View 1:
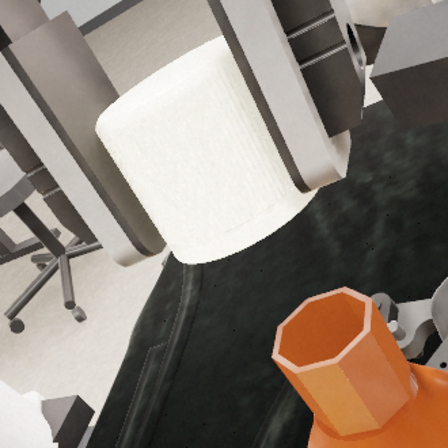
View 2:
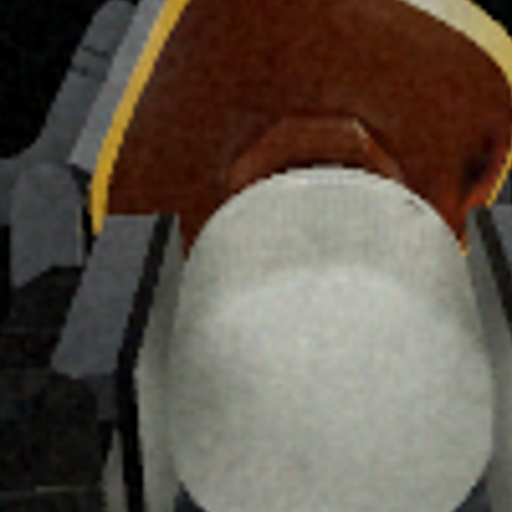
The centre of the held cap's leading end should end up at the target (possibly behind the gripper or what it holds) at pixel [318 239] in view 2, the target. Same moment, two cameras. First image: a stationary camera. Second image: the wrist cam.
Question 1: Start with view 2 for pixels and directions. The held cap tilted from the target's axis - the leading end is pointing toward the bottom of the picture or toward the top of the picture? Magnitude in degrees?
Up, 8°

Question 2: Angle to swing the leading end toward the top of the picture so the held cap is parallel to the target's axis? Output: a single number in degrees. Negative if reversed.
-8

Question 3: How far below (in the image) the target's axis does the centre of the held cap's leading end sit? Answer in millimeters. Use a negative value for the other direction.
-0.2

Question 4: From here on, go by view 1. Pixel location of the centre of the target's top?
x=321, y=328

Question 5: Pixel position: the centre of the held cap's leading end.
x=246, y=213

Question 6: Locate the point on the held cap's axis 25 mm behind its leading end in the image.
x=170, y=77

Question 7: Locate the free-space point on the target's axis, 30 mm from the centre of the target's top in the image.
x=247, y=213

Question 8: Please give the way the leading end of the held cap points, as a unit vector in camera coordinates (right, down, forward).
[0.46, 0.71, 0.53]

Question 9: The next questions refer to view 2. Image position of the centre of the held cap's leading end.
x=326, y=305

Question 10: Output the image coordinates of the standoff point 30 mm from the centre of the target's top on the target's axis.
x=324, y=306

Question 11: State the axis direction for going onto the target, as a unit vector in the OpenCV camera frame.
[-0.04, -0.14, 0.99]

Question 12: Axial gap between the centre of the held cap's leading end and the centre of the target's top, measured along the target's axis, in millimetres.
30.2 mm

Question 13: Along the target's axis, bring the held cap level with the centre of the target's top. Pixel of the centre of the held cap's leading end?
x=320, y=237

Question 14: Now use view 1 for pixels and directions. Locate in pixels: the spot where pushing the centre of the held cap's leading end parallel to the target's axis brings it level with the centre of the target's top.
x=320, y=329
